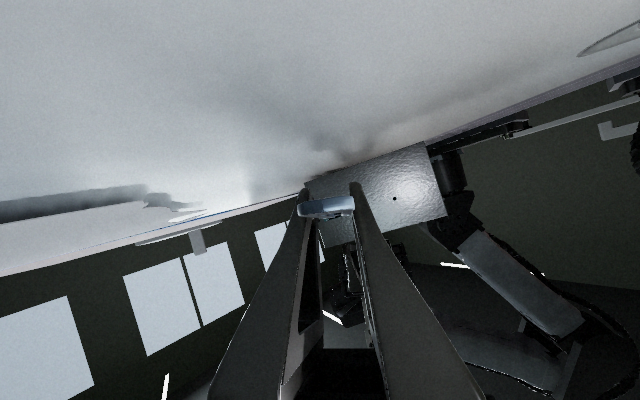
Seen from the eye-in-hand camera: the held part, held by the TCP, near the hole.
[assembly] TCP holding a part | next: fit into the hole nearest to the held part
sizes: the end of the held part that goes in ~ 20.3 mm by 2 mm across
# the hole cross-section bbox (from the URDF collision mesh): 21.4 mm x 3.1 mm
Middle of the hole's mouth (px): (335, 216)
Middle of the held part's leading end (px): (340, 214)
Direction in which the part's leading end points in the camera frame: [0.15, 0.10, 0.98]
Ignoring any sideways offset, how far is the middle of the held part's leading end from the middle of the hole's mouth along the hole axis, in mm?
Can't tell exactly when looking along the axis: probably 12 to 33 mm. A side view would help.
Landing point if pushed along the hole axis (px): (342, 211)
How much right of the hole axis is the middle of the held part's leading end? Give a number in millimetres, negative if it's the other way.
7
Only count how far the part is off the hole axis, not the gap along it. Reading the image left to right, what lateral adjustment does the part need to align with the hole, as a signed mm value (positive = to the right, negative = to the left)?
-7 mm
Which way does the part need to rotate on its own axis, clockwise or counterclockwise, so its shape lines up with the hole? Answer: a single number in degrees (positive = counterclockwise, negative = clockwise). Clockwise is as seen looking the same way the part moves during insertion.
8.6
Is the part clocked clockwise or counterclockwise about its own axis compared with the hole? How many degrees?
8.6° clockwise
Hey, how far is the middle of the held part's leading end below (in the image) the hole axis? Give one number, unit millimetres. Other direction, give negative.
-5
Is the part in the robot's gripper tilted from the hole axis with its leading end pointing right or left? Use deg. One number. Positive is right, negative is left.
-2.5
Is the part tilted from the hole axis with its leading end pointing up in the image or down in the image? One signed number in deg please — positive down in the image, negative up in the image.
10.2
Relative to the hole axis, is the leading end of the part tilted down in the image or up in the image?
Down
